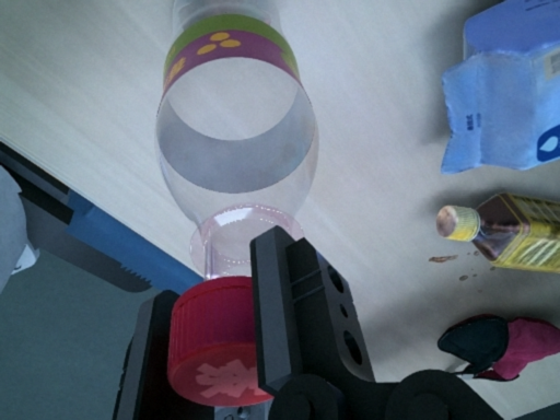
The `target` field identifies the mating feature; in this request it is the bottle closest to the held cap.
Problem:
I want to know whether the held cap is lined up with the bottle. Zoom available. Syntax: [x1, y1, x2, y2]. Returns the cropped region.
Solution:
[100, 170, 320, 390]
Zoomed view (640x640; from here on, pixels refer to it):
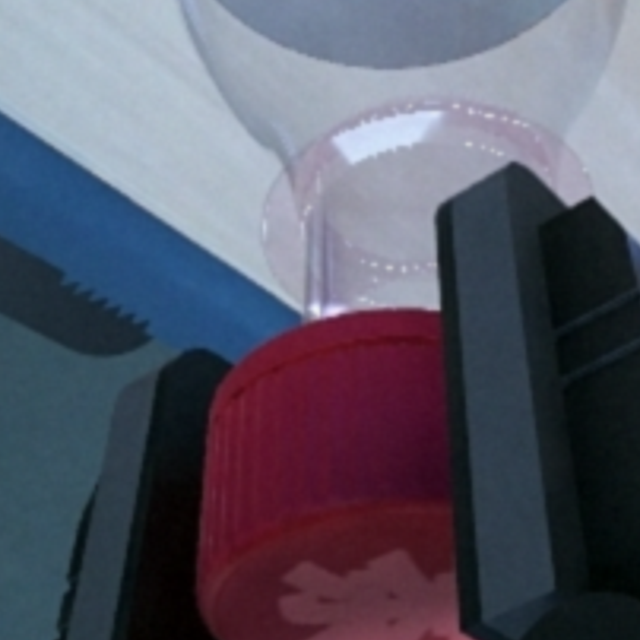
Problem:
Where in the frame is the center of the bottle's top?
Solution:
(443, 354)
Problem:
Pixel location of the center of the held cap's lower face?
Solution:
(391, 420)
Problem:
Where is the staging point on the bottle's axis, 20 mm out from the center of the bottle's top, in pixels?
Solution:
(463, 560)
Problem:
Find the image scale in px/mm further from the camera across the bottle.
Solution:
6.9
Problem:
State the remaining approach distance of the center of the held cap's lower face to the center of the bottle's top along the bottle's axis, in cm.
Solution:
0.84 cm
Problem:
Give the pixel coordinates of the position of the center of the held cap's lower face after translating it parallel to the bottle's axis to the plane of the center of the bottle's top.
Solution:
(387, 339)
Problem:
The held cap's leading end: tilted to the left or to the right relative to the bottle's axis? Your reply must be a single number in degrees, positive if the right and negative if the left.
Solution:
1
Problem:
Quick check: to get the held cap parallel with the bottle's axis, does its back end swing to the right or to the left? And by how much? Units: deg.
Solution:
right, 1°
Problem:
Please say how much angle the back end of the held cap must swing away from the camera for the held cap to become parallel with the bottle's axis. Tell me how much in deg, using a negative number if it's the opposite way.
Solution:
0
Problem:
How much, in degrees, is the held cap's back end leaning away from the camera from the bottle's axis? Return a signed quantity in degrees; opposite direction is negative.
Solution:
0
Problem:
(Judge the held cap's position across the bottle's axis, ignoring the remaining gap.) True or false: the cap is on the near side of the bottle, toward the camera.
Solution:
True
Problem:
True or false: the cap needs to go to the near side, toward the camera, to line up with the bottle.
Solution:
False
